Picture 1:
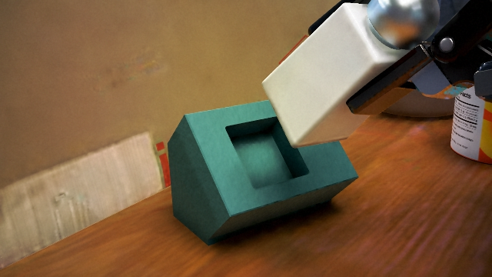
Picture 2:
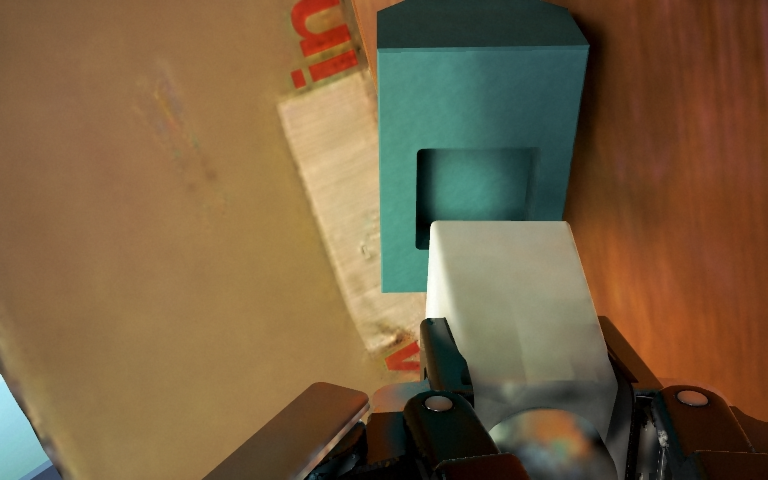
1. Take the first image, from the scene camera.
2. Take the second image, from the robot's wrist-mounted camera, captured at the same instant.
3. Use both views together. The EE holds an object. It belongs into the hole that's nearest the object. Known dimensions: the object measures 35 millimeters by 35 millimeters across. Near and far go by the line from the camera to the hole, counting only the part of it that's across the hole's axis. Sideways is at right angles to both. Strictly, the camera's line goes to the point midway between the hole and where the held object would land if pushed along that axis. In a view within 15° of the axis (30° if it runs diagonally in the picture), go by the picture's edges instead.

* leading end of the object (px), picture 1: (303, 112)
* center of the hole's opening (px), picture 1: (268, 150)
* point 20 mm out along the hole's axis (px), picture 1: (285, 130)
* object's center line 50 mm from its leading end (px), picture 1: (373, 43)
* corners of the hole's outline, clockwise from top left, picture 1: (224, 126), (280, 115), (310, 173), (254, 189)
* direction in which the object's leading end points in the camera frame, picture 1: [-0.47, 0.51, 0.72]
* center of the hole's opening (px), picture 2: (476, 200)
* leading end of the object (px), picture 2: (493, 276)
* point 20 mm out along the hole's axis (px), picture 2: (483, 239)
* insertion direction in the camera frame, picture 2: [-0.01, -0.58, 0.81]
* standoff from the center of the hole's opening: 37 mm
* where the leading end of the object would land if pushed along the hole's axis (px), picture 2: (477, 200)
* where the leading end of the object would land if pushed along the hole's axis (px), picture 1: (268, 151)
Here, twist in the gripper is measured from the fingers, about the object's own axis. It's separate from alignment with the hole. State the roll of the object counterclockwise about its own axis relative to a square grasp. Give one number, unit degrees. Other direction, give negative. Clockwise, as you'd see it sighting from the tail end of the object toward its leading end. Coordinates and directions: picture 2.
-1.2
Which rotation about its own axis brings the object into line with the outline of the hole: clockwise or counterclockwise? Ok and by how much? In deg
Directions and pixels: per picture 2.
counterclockwise, 1.6 degrees
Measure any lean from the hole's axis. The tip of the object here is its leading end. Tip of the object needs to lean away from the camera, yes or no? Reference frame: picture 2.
No
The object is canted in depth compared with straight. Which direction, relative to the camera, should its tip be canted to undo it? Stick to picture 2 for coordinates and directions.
Toward the camera
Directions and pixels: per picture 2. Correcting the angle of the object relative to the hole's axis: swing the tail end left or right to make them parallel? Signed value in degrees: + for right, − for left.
-1.5
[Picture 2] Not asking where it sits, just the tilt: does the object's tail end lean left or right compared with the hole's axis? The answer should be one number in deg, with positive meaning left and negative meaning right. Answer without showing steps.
-1.5
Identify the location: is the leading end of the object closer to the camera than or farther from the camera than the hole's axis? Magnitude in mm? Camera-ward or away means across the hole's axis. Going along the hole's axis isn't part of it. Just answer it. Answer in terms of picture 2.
0 mm
